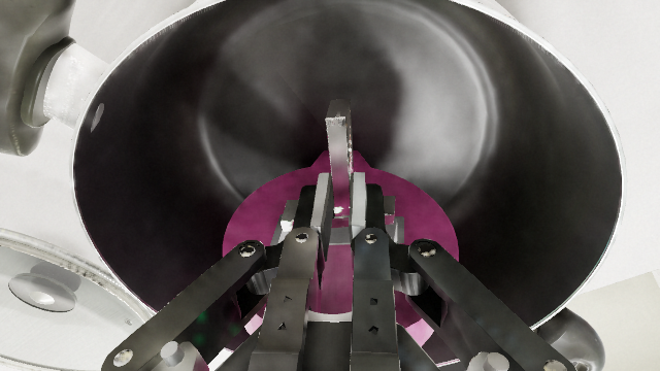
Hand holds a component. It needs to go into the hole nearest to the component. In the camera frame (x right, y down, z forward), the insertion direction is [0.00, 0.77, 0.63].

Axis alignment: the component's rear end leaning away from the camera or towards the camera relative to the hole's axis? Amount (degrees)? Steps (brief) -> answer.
If it were straight, the component would be seen about 46° from end-on
It's seen about 39° from end-on
Its rear end leans 46 - 39 = 7° towards the camera, so its leading end points away from the camera
So: 7° towards
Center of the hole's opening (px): (339, 230)
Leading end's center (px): (339, 218)
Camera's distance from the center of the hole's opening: 19.7 cm
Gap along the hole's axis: 8.8 mm
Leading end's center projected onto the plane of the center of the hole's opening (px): (339, 230)
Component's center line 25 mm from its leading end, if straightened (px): (340, 181)
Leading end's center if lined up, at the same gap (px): (340, 218)
